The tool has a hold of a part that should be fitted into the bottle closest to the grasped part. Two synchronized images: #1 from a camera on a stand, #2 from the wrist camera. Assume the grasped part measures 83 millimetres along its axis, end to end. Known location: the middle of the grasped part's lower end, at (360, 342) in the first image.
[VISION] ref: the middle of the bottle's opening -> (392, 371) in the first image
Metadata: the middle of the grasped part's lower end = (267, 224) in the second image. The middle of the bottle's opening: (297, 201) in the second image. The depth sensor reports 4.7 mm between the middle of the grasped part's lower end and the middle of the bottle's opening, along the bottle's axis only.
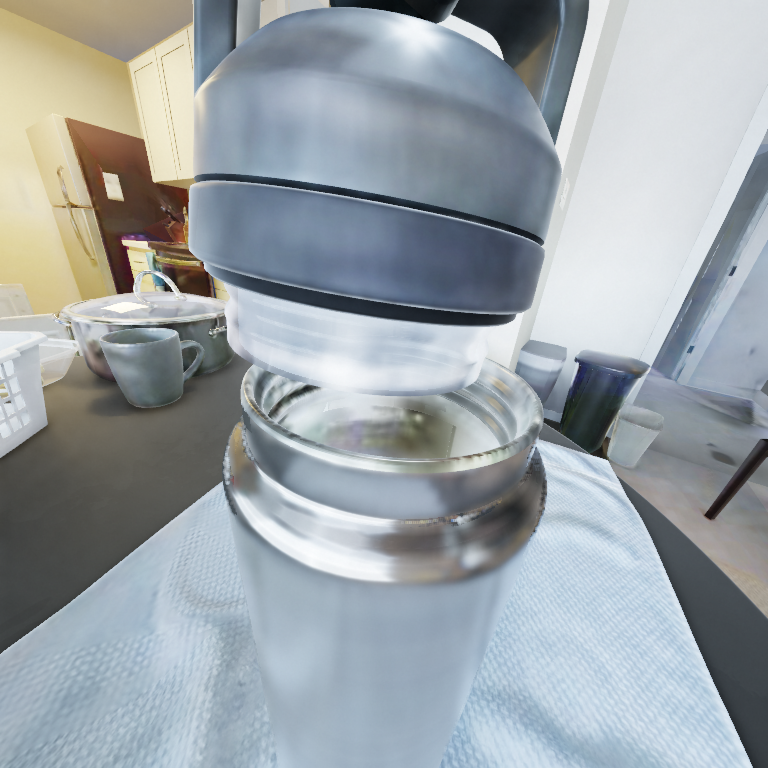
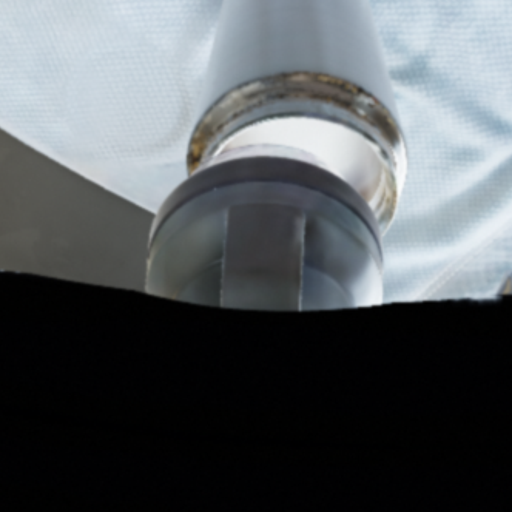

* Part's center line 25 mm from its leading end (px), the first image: (373, 247)
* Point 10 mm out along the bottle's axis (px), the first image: (396, 335)
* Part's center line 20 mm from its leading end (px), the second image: (265, 258)
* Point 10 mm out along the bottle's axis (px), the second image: (297, 219)
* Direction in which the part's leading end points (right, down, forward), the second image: [0.02, -0.43, 0.90]
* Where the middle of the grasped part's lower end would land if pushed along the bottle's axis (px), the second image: (267, 216)
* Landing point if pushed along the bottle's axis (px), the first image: (359, 357)

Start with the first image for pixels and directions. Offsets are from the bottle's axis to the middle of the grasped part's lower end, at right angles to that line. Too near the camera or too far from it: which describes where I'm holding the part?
Too far from it.

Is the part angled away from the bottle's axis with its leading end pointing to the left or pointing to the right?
Left

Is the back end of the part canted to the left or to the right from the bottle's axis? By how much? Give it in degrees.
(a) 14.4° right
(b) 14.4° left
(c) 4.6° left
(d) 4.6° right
d

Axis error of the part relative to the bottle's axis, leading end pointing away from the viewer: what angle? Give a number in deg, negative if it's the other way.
-1.1

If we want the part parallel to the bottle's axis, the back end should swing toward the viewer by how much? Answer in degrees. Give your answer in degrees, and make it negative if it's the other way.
+1.1

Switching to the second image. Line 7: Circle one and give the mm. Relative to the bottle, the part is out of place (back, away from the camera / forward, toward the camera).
Back, away from the camera, 7.2 mm
